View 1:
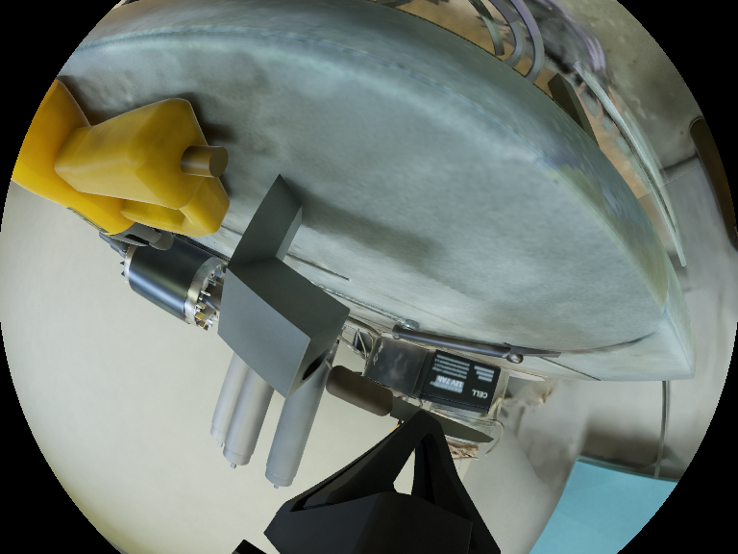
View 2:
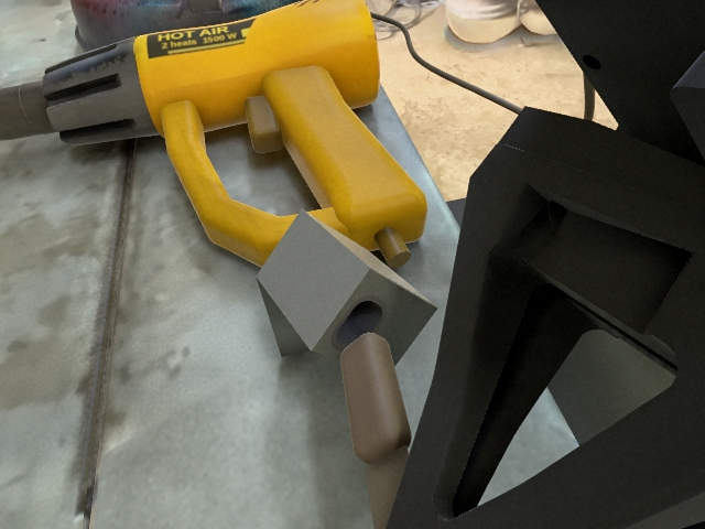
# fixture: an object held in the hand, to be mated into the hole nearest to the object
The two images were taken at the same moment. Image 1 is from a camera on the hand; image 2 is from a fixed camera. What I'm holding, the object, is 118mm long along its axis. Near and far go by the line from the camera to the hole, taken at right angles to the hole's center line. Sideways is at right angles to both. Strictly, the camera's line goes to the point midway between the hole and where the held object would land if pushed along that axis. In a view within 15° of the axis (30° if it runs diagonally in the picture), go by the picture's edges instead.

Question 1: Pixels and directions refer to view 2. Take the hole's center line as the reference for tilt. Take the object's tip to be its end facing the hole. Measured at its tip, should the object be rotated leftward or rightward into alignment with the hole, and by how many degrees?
Leftward, 24°
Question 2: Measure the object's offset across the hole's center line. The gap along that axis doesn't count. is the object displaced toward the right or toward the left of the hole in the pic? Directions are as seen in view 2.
toward the left
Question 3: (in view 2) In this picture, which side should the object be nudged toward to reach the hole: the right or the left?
It should be nudged toward the right.
